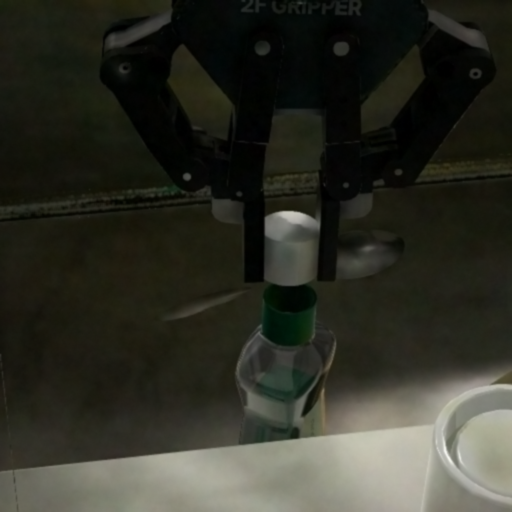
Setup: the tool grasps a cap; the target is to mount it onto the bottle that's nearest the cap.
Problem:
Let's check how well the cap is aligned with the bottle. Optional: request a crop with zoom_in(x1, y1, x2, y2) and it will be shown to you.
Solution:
zoom_in(210, 210, 340, 340)
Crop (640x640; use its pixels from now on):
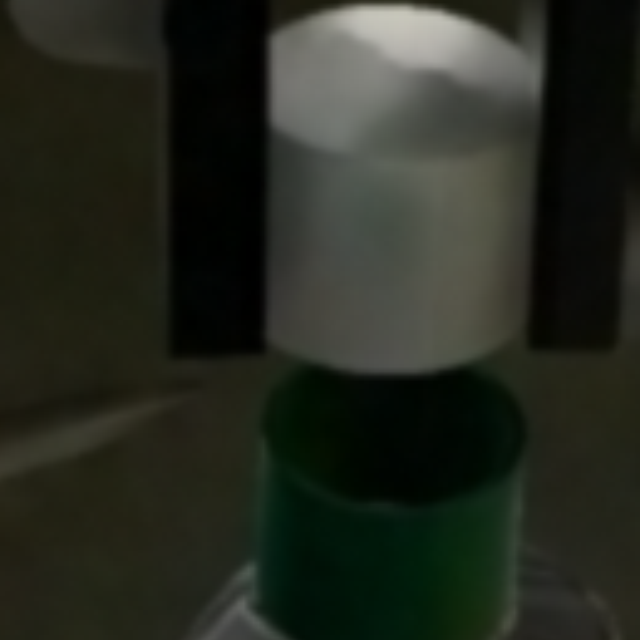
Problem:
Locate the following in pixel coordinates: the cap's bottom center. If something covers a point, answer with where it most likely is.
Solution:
(381, 289)
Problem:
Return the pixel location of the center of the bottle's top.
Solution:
(393, 427)
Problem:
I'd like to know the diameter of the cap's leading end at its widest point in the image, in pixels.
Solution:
303 px
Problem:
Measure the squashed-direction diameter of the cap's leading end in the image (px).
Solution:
168 px
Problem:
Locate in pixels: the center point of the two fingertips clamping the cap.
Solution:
(381, 293)
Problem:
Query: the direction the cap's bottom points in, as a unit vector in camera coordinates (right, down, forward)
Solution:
[-0.04, 0.83, 0.55]
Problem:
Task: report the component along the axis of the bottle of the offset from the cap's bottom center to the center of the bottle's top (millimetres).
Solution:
12.2 mm
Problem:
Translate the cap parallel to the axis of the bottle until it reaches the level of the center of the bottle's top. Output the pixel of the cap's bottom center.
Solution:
(374, 410)
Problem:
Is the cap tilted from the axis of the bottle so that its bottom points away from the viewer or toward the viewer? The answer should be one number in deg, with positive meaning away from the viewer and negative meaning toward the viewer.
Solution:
-6
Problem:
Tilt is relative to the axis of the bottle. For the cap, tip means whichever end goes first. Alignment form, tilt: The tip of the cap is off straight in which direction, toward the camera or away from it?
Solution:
The tip is off straight by 6° toward the camera.
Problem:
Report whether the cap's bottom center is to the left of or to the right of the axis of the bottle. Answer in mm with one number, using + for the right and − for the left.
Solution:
-1.5
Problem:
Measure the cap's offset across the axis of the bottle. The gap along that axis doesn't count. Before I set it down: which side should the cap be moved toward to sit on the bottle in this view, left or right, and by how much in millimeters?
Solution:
Right, 1.5 millimeters
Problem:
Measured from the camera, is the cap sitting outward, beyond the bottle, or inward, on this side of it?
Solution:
Outward
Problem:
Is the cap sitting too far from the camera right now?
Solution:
Yes
